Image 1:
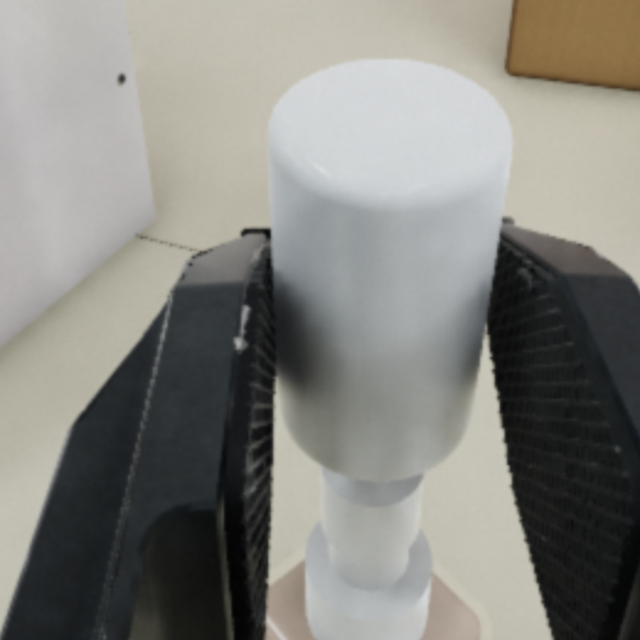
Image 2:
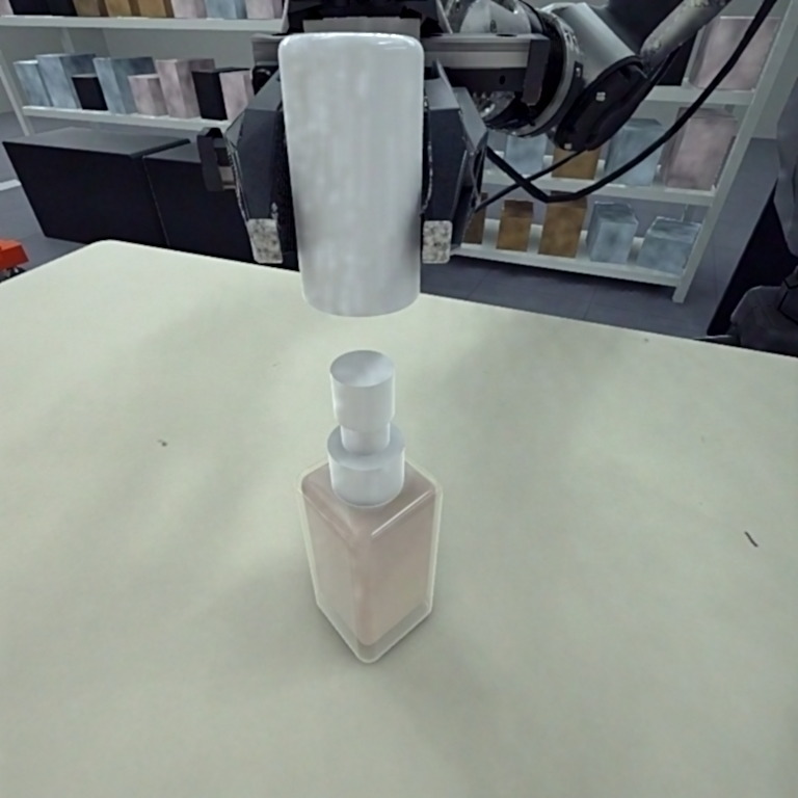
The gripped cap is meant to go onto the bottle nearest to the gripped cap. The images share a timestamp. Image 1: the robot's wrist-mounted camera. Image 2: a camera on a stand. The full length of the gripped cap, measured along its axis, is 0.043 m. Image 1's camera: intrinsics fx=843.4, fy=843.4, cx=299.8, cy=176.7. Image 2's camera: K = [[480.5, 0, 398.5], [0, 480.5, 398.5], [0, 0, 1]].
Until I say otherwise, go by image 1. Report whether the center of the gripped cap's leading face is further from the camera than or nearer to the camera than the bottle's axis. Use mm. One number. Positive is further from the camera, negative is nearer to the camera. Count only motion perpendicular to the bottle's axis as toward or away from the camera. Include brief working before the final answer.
Image 1: bottom at (374, 396), bottle at (372, 457)
Image 2: bottom at (361, 293), bottle at (362, 364)
Let g be the gap along the axis, d the offset away from image 1's camera, and s the offset to the right in image 1
s ≈ -0.1 mm
In image 1 it looks 7.2 mm out along the axis: 0.61 g + 0.79 d = 7.2
In image 2 it looks 14.7 mm out along the axis: 0.82 g - 0.56 d + 0.09 s = 14.7
Solving: g = 15.8 mm, d = -3.1 mm
Answer: -3.1

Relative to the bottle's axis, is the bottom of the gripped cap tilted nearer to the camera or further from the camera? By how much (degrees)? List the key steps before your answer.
If it were straight, the gripped cap would be seen about 42° from end-on
It's seen about 37° from end-on
Its tail end leans 42 - 37 = 5° nearer to the camera, so its bottom points further from the camera
Answer: 5 degrees further
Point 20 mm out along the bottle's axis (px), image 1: (376, 354)
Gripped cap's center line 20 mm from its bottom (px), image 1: (380, 283)
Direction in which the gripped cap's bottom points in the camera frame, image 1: [0.02, 0.78, 0.62]
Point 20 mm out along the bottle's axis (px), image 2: (358, 280)
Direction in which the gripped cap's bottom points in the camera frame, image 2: [-0.01, 0.83, 0.56]
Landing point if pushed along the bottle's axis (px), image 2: (364, 356)
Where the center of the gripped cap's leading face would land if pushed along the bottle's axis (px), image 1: (371, 476)

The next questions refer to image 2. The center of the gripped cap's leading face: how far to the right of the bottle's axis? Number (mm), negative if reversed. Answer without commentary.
0.6

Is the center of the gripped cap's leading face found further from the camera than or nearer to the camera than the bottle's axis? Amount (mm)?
3.0 mm further

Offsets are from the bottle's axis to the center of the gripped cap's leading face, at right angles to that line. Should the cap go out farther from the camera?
No
